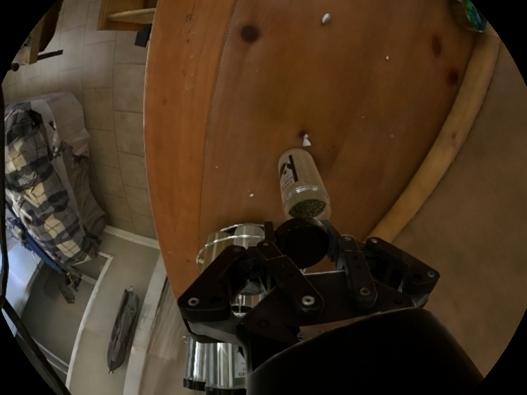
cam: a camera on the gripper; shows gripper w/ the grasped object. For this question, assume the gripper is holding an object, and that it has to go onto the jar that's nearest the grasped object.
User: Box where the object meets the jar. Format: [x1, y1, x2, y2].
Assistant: [240, 150, 360, 270]
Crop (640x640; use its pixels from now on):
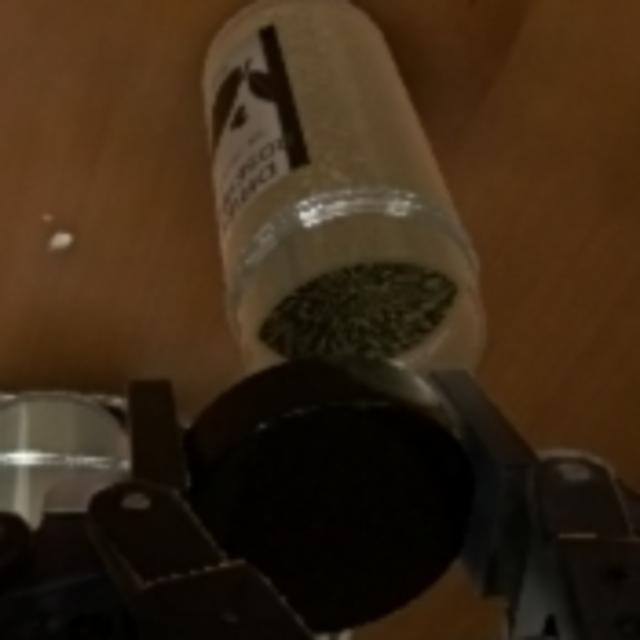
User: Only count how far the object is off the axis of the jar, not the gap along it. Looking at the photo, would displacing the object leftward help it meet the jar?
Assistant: No
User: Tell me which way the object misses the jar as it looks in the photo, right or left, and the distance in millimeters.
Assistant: Left, 11.8 millimeters
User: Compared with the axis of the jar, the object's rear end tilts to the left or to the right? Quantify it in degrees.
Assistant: 6° right
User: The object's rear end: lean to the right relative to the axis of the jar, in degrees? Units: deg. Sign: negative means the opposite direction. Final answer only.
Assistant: 6
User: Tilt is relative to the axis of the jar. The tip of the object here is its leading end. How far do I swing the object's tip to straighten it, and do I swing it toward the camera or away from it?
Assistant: 12°, toward the camera
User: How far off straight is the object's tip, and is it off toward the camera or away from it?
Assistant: 12°, away from the camera
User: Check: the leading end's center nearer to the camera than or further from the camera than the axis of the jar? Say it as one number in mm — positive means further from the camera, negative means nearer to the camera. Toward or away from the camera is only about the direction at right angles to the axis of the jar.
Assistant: 6.3
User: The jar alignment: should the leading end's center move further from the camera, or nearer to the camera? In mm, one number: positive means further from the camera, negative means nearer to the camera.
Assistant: -6.3
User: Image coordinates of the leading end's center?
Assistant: (314, 478)
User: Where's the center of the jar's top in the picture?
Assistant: (367, 351)
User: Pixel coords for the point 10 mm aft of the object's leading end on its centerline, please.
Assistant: (328, 520)
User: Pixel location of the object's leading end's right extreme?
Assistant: (454, 438)
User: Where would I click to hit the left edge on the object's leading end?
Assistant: (172, 515)
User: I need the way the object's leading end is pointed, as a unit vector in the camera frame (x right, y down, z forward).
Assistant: [-0.05, -0.44, 0.90]
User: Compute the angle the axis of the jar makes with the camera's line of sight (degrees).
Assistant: 46
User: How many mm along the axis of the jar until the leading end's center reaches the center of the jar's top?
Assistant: 18.0 mm
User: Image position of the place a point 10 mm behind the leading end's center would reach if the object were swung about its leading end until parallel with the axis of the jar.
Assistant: (322, 531)
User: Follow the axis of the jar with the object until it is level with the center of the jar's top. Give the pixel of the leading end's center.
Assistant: (301, 392)
